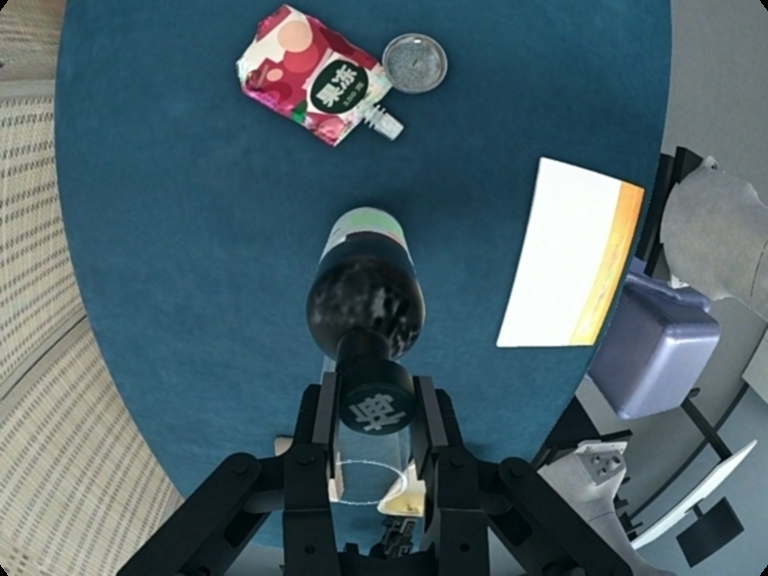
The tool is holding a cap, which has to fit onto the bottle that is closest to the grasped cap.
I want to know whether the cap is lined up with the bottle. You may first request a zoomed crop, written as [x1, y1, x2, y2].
[310, 320, 460, 470]
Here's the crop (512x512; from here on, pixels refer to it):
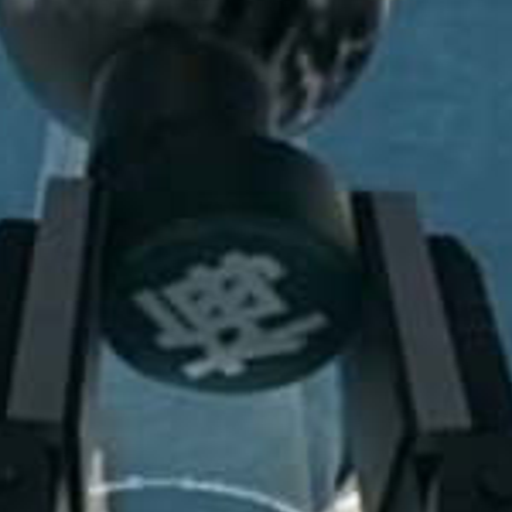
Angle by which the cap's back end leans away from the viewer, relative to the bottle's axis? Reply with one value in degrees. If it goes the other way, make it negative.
-1.6
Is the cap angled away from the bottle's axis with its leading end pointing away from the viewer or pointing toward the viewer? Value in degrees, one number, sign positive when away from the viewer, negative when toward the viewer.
1.6
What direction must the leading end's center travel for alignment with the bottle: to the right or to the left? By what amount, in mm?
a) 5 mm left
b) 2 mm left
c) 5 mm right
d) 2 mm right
a
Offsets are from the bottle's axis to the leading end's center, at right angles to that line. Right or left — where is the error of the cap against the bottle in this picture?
Right
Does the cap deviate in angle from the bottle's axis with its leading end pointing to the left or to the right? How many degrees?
0.0°
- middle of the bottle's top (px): (182, 191)
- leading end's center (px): (226, 227)
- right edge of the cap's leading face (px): (350, 225)
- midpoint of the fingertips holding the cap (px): (226, 277)
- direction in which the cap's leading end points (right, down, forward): [-0.04, -0.43, 0.90]
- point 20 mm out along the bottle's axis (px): (181, 312)
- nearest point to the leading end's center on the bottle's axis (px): (182, 219)
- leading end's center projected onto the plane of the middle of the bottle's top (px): (225, 199)
